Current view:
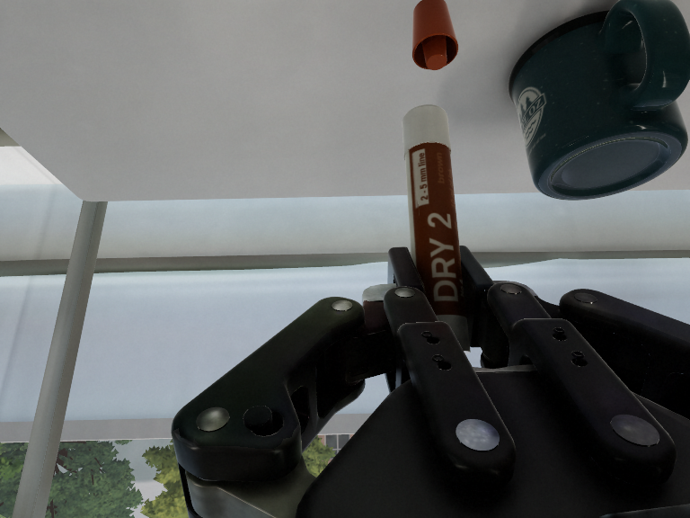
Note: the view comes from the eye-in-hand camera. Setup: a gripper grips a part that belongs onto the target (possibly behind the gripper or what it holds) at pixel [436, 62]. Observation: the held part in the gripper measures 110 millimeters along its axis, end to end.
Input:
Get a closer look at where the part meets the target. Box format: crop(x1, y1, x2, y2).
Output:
crop(350, 0, 520, 170)
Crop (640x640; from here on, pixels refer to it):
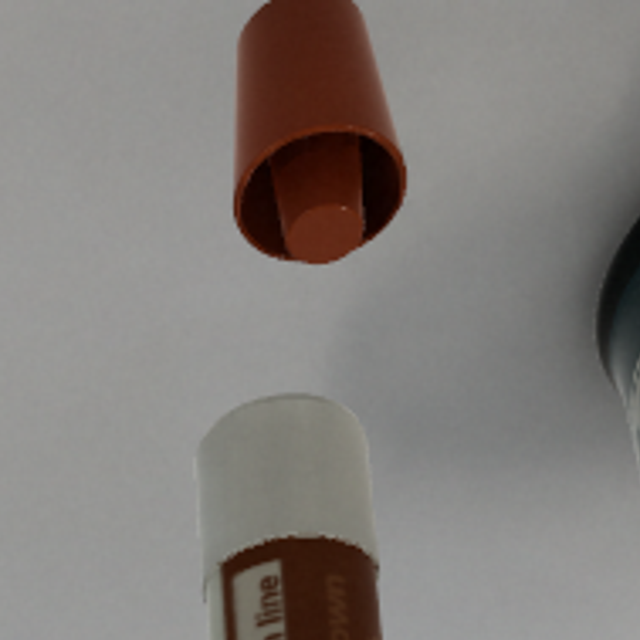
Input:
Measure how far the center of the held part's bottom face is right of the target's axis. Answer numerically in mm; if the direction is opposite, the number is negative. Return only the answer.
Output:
-7.2
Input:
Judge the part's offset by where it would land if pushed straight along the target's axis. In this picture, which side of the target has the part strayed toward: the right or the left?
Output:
It has strayed toward the left.
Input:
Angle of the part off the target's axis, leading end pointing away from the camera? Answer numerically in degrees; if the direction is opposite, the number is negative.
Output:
-1.5
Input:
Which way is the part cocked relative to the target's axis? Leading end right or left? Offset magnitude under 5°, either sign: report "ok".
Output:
ok
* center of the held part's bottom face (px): (279, 445)
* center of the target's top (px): (324, 236)
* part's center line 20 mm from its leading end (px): (293, 613)
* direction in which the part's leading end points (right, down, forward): [-0.01, -0.94, 0.34]
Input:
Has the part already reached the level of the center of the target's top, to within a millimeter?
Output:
no
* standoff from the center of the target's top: 25.9 mm
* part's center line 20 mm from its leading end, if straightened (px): (296, 610)
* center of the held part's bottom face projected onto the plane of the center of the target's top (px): (257, 252)
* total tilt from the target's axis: 1.8°
